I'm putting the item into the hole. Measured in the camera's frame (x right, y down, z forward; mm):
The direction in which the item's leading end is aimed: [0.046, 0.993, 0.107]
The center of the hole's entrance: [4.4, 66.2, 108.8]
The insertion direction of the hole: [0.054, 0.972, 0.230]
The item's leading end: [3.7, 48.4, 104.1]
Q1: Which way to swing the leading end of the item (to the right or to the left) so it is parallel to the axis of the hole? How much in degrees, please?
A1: 0°
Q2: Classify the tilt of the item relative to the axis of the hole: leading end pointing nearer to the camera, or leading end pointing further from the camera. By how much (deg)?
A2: nearer, 7°
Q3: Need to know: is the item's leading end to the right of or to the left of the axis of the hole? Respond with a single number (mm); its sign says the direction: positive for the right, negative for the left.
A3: 0.3
